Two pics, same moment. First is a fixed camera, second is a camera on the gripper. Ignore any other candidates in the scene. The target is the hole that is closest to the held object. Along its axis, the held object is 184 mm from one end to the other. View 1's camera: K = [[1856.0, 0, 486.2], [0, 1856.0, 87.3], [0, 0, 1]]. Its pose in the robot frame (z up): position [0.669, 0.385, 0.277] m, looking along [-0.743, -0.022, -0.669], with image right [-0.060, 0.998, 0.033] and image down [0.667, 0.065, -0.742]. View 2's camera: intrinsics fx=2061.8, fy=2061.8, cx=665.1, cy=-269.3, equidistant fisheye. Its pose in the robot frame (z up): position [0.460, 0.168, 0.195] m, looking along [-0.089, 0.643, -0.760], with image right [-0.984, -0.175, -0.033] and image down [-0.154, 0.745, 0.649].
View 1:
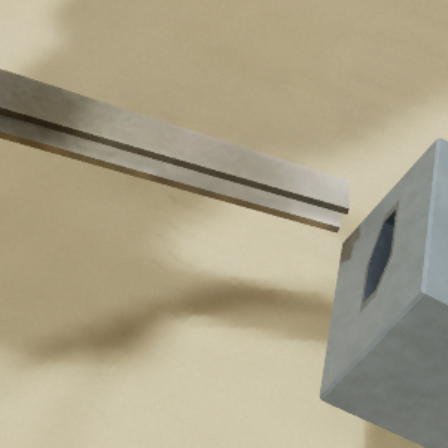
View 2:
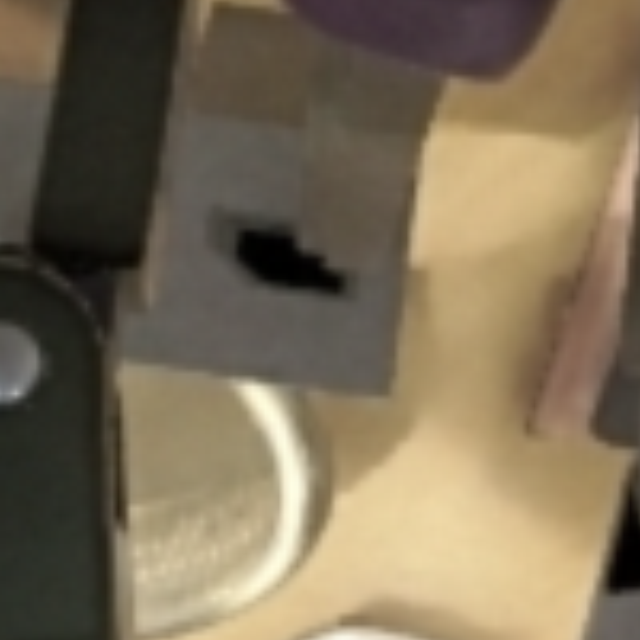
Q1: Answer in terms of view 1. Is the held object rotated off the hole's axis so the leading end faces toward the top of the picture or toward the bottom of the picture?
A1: up
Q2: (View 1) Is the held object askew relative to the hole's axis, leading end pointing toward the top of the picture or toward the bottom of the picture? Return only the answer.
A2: up
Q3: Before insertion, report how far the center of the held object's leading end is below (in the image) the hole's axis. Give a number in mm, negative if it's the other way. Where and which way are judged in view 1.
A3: -4.4
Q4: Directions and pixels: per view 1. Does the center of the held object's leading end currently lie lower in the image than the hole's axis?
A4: no
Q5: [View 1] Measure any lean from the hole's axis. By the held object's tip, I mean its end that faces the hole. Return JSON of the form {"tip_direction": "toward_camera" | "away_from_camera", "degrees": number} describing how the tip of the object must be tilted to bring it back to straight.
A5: {"tip_direction": "away_from_camera", "degrees": 12}
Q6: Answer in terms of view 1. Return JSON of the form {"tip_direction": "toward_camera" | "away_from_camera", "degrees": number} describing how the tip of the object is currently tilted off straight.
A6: {"tip_direction": "toward_camera", "degrees": 12}
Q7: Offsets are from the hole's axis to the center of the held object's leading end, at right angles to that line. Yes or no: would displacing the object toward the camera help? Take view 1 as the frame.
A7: Yes
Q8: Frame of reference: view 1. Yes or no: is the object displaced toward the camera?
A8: No
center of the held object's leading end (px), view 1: [348, 208]
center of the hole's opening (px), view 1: [379, 255]
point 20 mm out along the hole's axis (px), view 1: [267, 200]
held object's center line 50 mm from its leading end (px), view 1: [35, 116]
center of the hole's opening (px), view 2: [281, 254]
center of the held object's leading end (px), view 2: [339, 258]
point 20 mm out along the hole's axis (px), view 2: [272, 245]
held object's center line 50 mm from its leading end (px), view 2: [367, 86]
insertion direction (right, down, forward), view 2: [-0.13, 0.29, 0.95]
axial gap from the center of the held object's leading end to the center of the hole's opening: 6.4 mm
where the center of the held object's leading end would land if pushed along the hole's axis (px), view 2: [341, 261]
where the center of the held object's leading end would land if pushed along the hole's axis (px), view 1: [383, 225]
